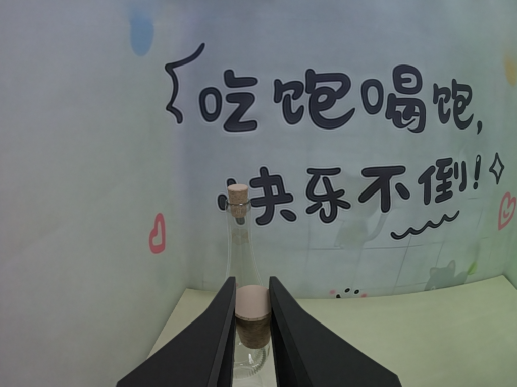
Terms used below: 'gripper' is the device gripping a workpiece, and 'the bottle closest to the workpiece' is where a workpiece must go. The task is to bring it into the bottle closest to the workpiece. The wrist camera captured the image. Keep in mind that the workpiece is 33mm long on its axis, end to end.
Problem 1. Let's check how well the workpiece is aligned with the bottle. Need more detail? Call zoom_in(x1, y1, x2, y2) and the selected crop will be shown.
zoom_in(210, 267, 330, 387)
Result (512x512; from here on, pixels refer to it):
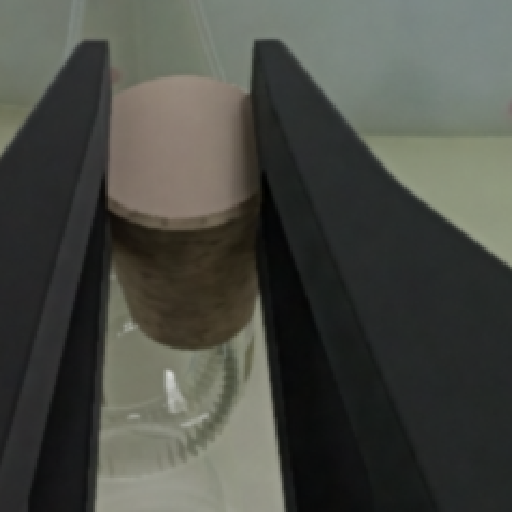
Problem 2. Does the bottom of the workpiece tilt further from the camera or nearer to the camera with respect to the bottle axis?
further
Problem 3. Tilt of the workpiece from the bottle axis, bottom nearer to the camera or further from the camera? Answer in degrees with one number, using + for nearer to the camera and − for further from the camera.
-3.0
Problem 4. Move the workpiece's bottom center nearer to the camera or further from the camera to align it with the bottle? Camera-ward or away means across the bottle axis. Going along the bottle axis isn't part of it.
nearer
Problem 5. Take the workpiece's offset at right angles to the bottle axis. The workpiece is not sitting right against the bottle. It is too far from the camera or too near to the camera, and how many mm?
Too far from the camera, by 4 mm.
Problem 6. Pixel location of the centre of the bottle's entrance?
x=114, y=335
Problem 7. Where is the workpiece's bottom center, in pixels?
x=192, y=300
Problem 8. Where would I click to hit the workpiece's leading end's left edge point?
x=127, y=306
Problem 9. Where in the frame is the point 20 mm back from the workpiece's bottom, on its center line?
x=186, y=214
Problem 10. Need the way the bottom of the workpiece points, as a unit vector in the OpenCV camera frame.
[0.02, 0.92, 0.38]
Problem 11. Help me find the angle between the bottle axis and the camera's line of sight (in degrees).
33.2
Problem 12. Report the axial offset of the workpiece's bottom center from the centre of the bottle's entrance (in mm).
1
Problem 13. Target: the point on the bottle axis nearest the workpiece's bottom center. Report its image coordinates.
x=114, y=330
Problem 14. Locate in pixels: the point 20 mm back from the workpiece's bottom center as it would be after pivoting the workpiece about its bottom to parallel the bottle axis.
x=188, y=207
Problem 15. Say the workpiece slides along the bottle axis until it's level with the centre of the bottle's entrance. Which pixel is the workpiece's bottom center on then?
x=192, y=306
